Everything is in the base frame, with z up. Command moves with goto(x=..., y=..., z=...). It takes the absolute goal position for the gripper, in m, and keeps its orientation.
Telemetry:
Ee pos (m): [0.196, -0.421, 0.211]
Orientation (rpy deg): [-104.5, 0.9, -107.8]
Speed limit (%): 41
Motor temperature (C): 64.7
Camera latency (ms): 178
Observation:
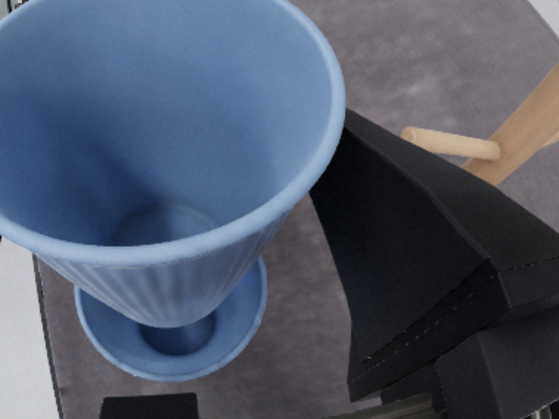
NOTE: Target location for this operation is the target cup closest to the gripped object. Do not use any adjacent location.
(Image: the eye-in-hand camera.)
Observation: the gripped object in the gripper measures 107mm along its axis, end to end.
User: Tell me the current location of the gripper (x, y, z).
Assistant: [0.196, -0.421, 0.211]
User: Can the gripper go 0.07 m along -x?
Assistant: goto(x=0.126, y=-0.421, z=0.211)
